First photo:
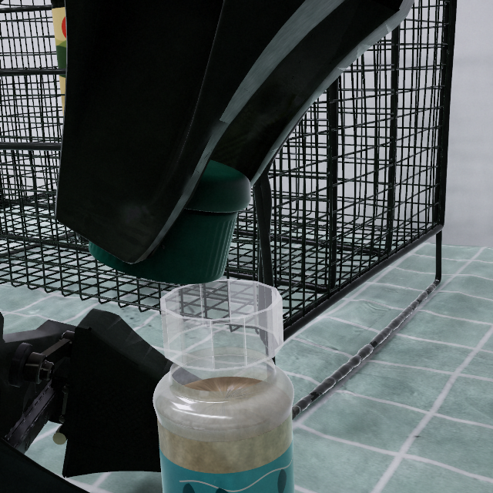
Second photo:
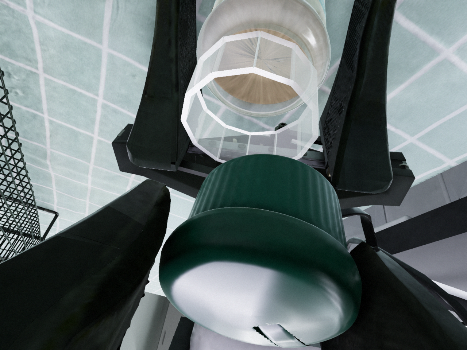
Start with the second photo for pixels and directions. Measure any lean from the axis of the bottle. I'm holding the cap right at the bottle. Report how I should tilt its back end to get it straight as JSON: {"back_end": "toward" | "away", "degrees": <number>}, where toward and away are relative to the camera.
{"back_end": "away", "degrees": 15}
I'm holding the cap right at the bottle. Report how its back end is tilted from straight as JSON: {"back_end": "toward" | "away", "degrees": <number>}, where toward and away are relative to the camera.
{"back_end": "toward", "degrees": 15}
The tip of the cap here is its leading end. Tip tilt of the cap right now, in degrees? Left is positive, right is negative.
-2°
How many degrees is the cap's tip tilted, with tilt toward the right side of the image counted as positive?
2°
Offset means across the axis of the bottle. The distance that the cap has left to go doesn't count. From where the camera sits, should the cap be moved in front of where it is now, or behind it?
in front
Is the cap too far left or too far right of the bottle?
right
